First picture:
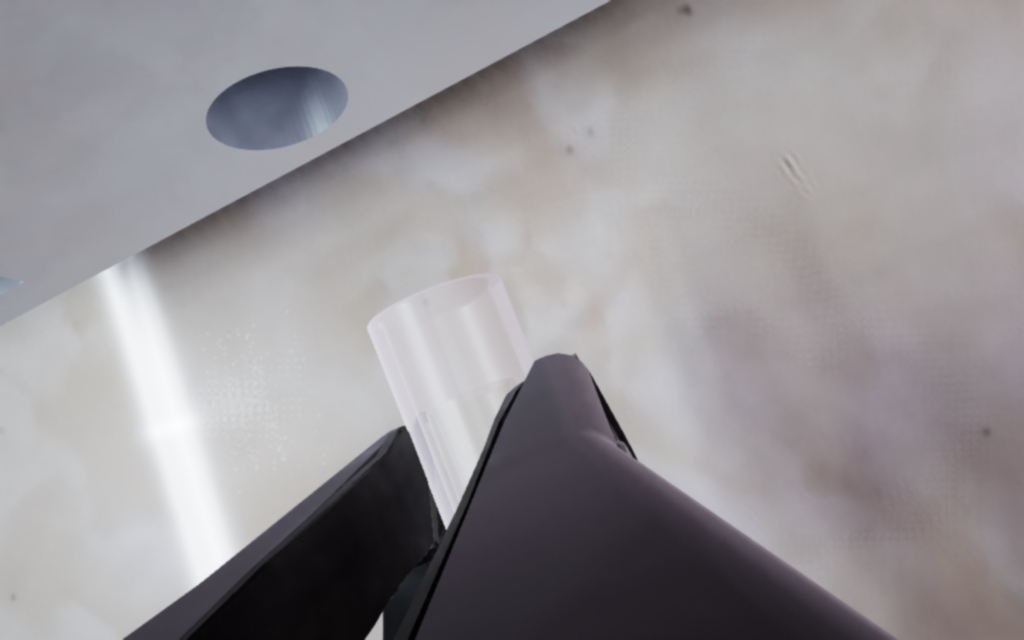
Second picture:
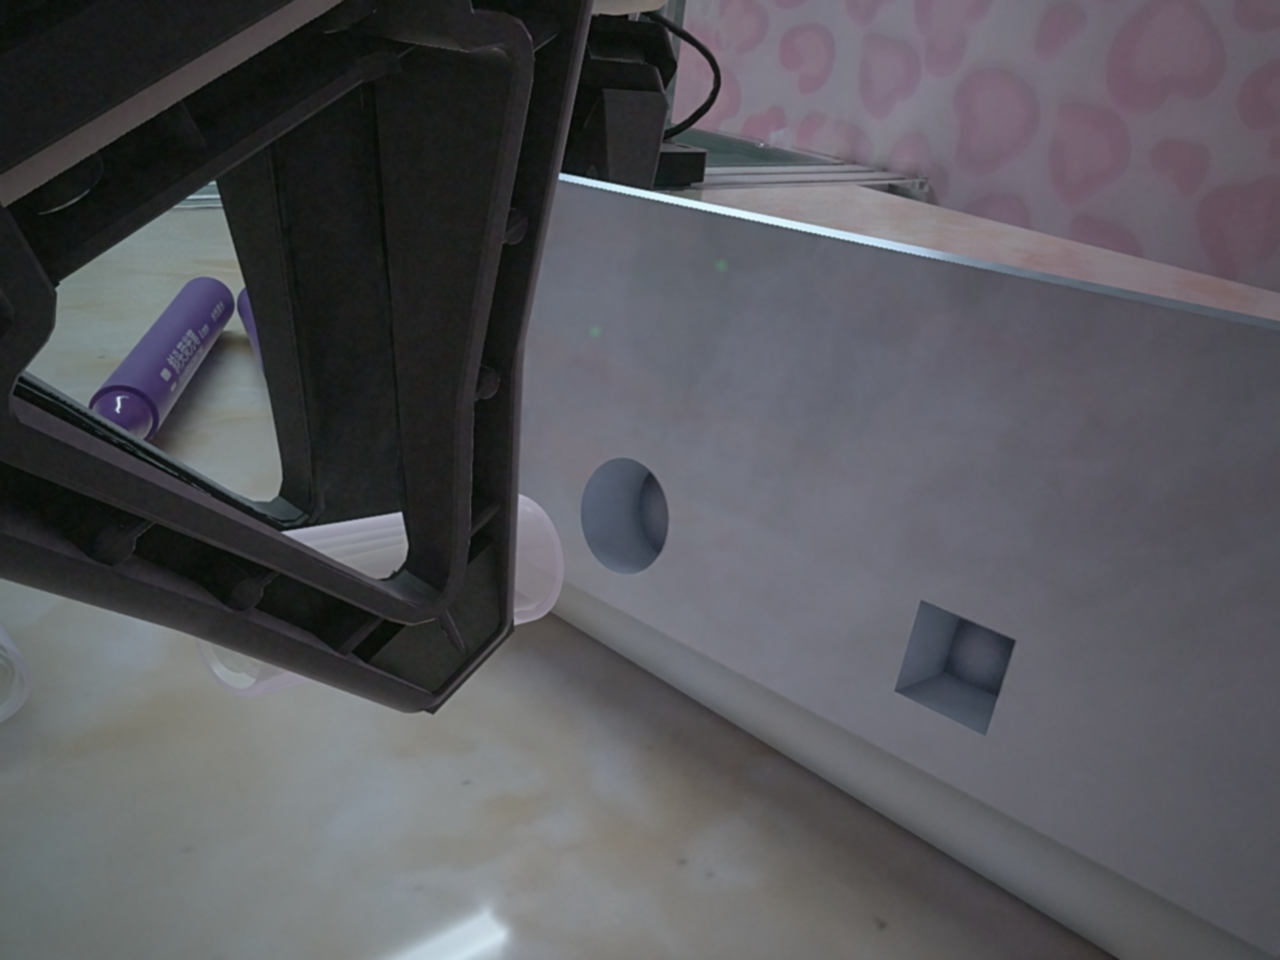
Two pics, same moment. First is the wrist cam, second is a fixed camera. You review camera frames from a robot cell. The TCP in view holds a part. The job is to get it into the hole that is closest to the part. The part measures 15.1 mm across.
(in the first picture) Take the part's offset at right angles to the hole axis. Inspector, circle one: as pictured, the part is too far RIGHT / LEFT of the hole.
Right

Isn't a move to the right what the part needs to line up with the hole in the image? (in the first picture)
No

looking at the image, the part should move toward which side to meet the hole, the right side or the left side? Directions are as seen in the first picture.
the left side

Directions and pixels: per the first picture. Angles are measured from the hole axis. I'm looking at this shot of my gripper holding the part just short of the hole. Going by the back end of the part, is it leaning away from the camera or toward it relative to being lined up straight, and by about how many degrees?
Away from the camera, 4°

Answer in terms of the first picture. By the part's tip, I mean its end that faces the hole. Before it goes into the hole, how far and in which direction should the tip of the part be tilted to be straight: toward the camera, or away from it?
4° away from the camera

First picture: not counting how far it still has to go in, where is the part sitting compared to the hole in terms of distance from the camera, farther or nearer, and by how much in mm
nearer, 4 mm
